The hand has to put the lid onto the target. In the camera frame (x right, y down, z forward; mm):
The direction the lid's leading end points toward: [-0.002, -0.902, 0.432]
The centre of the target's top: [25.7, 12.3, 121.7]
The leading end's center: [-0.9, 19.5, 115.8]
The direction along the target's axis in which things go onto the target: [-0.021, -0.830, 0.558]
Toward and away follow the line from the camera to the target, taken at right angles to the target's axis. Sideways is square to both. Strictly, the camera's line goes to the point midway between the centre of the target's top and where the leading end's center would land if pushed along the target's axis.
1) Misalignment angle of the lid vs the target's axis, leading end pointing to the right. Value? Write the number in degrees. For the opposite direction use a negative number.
2
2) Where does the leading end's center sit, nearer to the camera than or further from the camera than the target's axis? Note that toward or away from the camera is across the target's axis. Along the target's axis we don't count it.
Nearer
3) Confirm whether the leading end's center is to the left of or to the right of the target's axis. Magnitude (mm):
Left, 26.5 mm
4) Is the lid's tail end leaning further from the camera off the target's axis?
Yes
